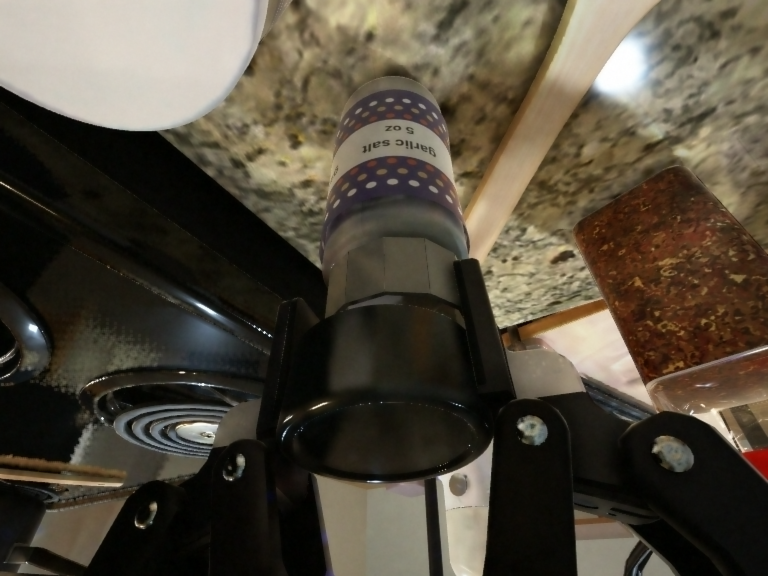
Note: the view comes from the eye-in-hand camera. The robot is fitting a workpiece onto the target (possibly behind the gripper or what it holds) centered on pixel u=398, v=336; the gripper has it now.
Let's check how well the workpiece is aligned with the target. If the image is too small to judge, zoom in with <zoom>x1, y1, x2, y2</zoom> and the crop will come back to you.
<zoom>220, 226, 570, 576</zoom>
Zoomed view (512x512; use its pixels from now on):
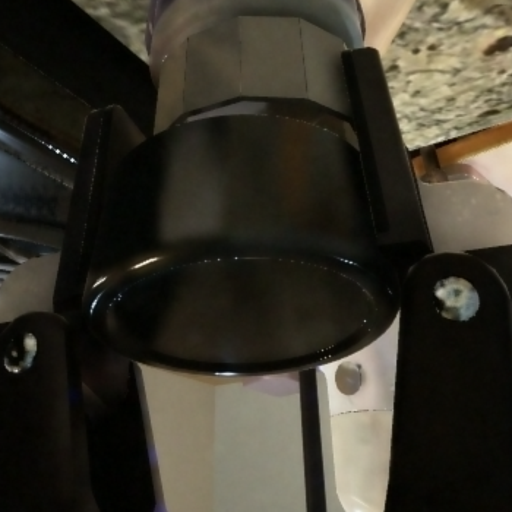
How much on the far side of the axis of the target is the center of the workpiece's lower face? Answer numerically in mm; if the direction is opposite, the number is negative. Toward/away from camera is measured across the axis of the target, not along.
-1
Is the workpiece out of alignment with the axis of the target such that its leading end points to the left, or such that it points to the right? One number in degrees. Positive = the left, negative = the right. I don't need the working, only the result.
-1
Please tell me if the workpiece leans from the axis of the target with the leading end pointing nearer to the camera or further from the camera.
Further
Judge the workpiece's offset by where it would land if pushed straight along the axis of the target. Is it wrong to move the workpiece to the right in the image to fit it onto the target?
No
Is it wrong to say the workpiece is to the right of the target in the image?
Yes
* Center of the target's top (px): (261, 161)
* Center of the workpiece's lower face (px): (244, 199)
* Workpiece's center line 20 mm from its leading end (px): (243, 318)
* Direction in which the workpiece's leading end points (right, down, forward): [0.01, -0.70, 0.72]
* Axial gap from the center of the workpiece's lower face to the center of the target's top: 8 mm
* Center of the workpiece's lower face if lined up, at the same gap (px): (263, 201)
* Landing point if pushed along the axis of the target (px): (243, 160)
